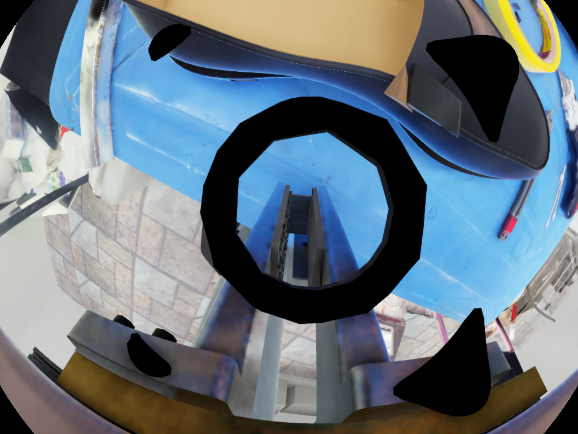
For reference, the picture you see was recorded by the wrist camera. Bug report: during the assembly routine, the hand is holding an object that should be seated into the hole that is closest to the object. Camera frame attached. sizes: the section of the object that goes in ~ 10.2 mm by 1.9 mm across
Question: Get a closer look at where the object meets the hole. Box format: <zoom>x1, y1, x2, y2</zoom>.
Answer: <zoom>240, 180, 340, 280</zoom>
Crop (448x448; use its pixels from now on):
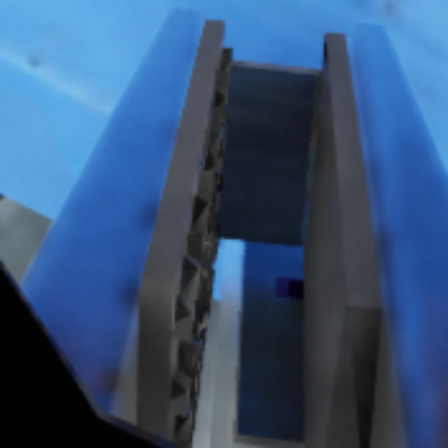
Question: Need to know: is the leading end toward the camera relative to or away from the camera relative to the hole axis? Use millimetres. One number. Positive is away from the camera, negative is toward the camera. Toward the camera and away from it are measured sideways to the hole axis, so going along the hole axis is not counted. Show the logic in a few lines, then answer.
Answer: Leading end at (258, 242), hole at (341, 295)
Gap along the axis ≈ 2.1 mm
Pushed straight in, it lands at (255, 259)
Its miss has a component of 16.5 px away from the camera
Scale that way ≈ 5.05 px/mm
Offset = 16.5 / 5.05 = 3.3 mm
Final answer: 3.3
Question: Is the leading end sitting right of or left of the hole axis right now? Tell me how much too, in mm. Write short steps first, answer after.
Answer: Leading end at (258, 242), hole at (341, 295)
Gap along the axis ≈ 2.1 mm
Pushed straight in, it lands at (255, 259)
Its miss has a component of 91.7 px left
Scale that way ≈ 9.49 px/mm
Offset = 91.7 / 9.49 = 9.7 mm
Final answer: 9.7 mm left
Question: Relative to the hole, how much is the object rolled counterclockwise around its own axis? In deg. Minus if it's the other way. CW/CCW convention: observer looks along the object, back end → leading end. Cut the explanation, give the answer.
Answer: -3
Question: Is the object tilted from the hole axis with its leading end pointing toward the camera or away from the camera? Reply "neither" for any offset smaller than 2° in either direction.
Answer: neither
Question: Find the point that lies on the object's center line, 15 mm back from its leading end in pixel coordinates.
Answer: (271, 112)
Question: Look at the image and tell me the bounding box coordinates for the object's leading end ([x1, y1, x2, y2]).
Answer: [211, 235, 306, 249]
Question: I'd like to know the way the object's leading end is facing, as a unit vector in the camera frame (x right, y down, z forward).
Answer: [-0.07, 0.89, 0.46]
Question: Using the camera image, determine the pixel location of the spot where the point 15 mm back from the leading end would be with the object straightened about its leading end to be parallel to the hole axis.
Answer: (283, 113)
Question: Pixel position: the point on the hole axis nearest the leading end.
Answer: (345, 278)
